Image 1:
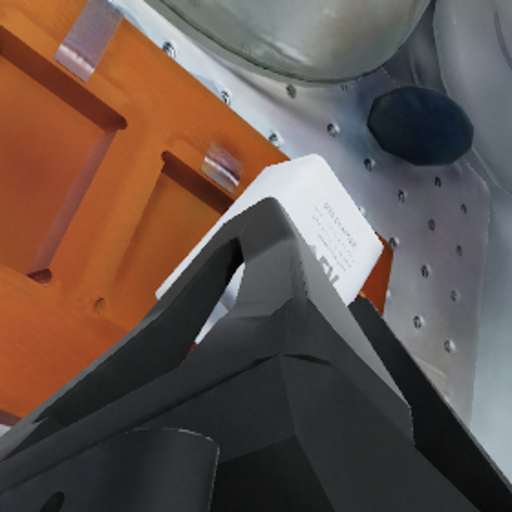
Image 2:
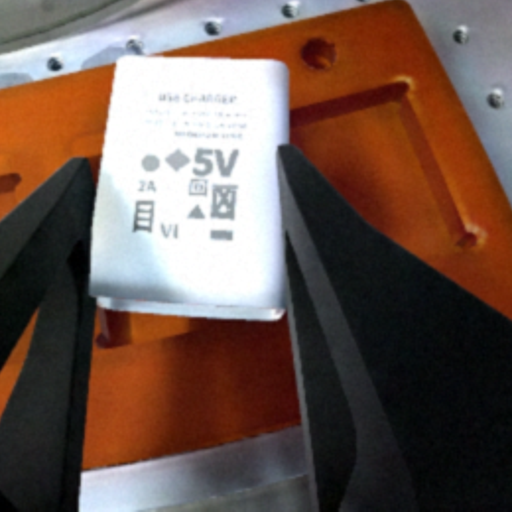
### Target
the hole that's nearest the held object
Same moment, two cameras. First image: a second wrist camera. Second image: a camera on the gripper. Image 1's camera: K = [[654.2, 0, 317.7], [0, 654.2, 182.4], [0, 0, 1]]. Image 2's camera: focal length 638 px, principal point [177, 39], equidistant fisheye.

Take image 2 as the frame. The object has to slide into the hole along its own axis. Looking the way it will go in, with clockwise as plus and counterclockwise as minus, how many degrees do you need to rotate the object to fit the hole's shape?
-17.7°

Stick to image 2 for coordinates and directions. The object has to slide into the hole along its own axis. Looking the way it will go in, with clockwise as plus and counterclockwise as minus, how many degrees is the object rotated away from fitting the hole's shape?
+17.7°

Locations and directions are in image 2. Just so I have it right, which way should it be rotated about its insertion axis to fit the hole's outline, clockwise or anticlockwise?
Anticlockwise

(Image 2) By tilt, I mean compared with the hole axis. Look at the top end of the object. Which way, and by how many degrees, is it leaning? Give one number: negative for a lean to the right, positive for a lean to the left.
+2.1°

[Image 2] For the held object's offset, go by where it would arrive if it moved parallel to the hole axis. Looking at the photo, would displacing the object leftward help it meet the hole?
Yes

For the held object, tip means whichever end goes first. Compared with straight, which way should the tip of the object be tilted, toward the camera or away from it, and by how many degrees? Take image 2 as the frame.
Toward the camera, 6.2°
